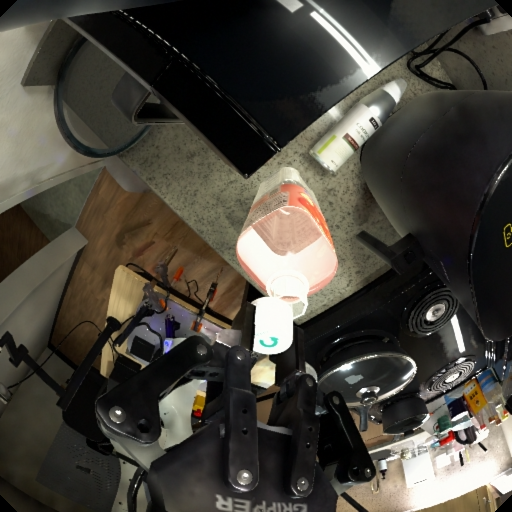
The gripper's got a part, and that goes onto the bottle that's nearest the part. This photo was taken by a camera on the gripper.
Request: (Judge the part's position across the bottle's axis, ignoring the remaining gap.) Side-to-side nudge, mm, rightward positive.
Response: 13.0 mm

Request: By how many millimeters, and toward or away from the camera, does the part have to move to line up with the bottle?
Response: 2.1 mm toward the camera.

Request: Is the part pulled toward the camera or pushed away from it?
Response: pushed
